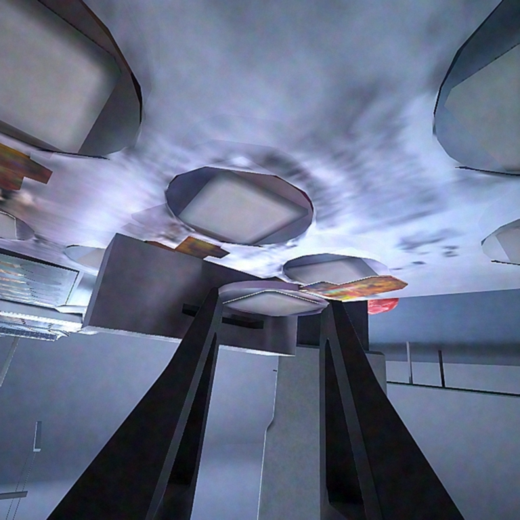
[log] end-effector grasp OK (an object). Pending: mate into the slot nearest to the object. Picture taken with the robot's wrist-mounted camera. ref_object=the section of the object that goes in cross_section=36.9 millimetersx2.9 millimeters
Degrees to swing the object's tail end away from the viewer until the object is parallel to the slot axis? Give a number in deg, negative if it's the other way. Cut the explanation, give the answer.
2
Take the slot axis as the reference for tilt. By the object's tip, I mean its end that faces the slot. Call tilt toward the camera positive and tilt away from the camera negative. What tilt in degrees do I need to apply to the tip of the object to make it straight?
+2°
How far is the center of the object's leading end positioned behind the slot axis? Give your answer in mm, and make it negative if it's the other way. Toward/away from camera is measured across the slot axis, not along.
8.1
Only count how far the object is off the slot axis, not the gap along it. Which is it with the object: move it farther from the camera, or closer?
Move it closer to the camera, 8.1 mm.
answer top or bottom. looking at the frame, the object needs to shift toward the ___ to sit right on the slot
bottom
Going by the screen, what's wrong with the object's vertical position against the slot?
It's high
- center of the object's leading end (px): (243, 308)
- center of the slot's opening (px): (226, 318)
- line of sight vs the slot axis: 29°
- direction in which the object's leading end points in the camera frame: [-0.56, 0.24, 0.80]
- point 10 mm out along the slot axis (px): (239, 316)
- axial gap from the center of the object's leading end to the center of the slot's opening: 1.7 mm
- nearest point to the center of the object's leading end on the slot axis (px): (228, 317)
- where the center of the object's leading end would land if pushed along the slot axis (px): (241, 309)
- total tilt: 2°
